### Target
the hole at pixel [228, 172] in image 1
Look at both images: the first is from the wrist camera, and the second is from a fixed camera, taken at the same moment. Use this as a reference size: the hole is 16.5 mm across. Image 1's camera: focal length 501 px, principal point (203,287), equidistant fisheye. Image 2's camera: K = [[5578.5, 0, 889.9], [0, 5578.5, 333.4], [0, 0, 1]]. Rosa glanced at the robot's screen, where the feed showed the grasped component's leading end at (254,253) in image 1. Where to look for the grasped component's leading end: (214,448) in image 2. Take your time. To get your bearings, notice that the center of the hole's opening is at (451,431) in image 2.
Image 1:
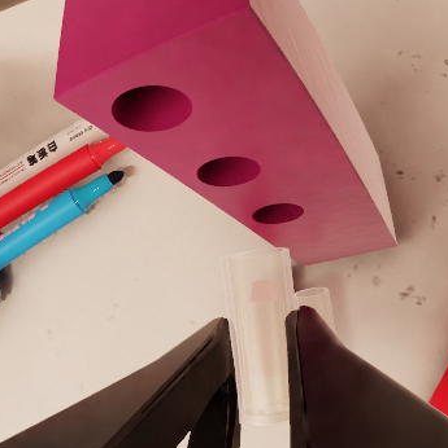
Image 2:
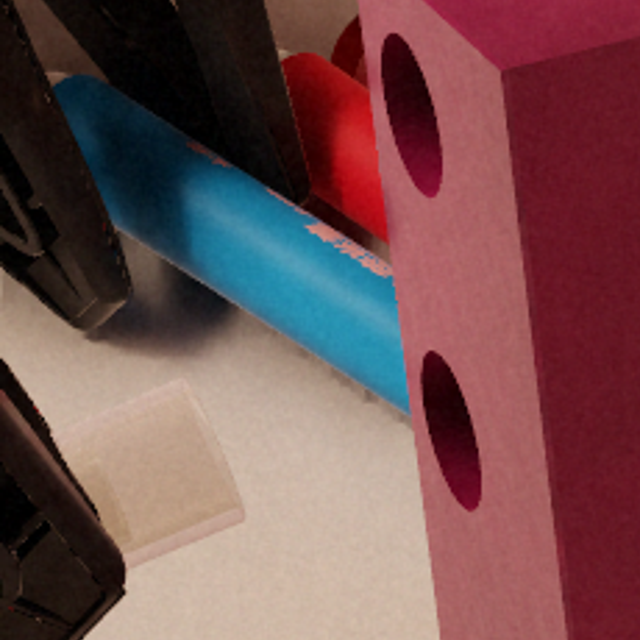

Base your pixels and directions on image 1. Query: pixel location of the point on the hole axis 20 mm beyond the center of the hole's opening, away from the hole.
(236,245)
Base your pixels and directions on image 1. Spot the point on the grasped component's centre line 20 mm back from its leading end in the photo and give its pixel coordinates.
(265,345)
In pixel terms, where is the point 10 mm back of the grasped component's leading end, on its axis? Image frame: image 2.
(118,490)
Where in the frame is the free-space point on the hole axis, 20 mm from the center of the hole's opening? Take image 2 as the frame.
(260,481)
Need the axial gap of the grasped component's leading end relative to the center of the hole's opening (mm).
26.3
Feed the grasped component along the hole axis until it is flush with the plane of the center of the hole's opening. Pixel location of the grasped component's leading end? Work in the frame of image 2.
(470,381)
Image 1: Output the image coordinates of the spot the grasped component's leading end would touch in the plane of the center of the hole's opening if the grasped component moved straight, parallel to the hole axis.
(242,148)
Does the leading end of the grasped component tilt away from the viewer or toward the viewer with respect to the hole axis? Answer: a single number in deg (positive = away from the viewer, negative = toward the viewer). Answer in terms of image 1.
-12
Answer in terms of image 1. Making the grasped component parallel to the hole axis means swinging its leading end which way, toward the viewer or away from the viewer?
away
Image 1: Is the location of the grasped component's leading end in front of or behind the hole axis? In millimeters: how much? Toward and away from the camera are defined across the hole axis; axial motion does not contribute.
11.5 mm in front
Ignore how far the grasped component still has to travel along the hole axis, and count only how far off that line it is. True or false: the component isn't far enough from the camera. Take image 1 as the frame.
True
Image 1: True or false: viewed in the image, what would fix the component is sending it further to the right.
False
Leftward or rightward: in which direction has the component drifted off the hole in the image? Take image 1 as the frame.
Rightward
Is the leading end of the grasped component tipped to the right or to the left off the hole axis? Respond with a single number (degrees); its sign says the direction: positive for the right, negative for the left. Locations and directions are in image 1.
-1
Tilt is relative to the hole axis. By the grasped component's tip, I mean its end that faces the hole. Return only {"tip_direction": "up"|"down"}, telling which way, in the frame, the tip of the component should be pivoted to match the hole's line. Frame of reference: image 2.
{"tip_direction": "down"}
